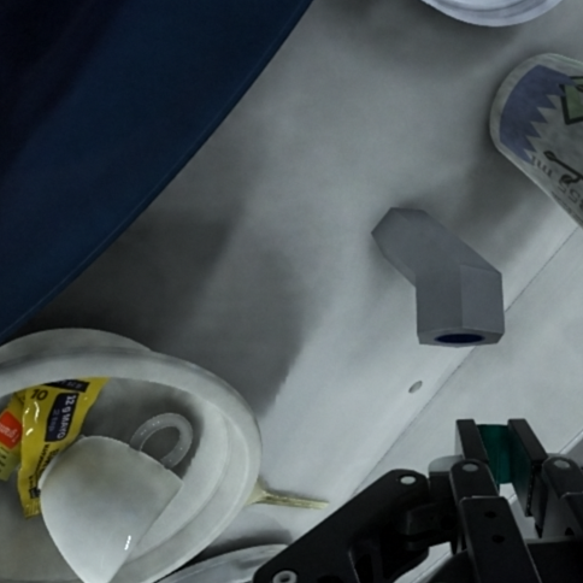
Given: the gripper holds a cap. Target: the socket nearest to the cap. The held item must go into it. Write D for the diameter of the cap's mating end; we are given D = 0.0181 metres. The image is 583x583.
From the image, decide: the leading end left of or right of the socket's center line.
right

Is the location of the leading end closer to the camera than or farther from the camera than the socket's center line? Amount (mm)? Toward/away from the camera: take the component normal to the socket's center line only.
Can't tell exactly from this view: somewhere between 6.0 mm closer and 5.0 mm farther. A closer look or another angle would help.

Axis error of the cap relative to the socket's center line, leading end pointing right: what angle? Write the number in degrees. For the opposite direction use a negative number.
+1.5
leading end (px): (490, 424)
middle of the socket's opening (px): (459, 338)
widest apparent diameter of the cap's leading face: 38 px
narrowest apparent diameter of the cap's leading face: 1 px
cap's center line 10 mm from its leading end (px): (490, 450)
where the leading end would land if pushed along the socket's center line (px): (488, 336)
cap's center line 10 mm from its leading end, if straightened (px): (490, 450)
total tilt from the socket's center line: 2.0 degrees
